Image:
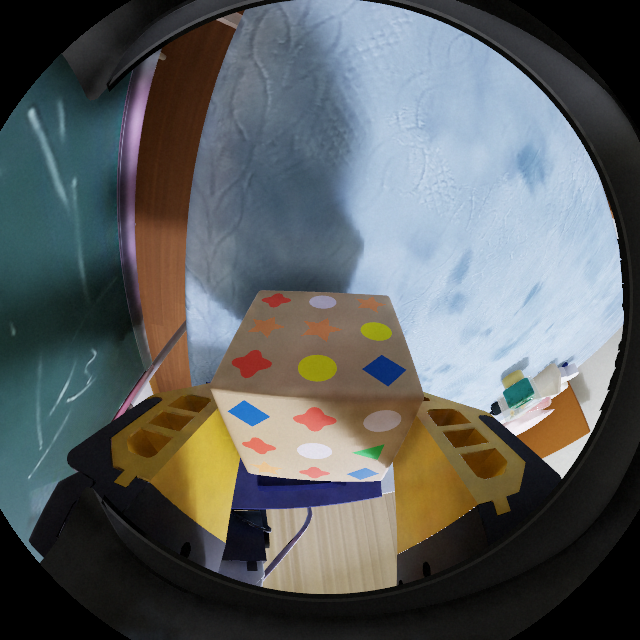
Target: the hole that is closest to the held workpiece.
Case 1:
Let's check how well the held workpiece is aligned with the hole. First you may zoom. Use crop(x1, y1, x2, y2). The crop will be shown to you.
crop(210, 290, 460, 540)
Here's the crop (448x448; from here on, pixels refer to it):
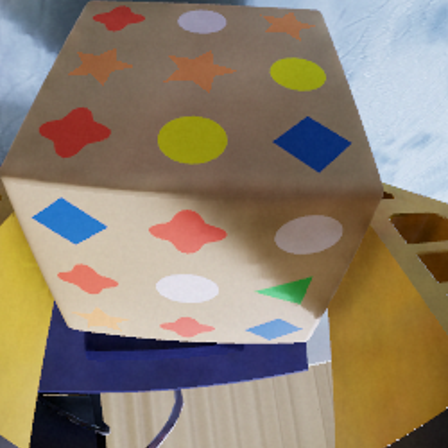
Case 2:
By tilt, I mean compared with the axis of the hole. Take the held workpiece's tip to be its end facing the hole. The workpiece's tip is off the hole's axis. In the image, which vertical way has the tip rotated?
Down
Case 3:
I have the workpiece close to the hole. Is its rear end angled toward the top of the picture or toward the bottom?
Top
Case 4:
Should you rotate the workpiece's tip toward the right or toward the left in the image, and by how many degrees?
Toward the left, 13°
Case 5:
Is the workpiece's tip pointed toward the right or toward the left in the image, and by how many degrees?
Toward the right, 13°
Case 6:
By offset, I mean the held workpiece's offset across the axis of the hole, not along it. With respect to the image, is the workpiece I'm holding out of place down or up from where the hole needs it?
up
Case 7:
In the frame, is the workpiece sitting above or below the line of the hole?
Above
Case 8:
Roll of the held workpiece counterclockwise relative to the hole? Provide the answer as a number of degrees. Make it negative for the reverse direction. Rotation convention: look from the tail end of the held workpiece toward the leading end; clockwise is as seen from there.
-10
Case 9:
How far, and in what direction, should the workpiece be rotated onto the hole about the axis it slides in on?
10 degrees counterclockwise
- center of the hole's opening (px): [164, 282]
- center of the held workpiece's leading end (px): [193, 245]
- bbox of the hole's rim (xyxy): [83, 203, 245, 361]
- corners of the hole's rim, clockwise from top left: [83, 203], [233, 206], [245, 351], [85, 361]
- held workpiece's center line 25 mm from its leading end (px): [195, 184]
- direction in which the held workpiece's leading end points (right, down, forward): [-0.02, 0.84, 0.54]
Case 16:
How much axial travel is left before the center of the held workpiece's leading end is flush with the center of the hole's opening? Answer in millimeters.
Hard to tell when looking along the axis: probably 47 to 66 mm. A side view would help.
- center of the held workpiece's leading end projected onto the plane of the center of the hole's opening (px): [154, 262]
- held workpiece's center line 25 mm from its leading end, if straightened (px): [224, 231]
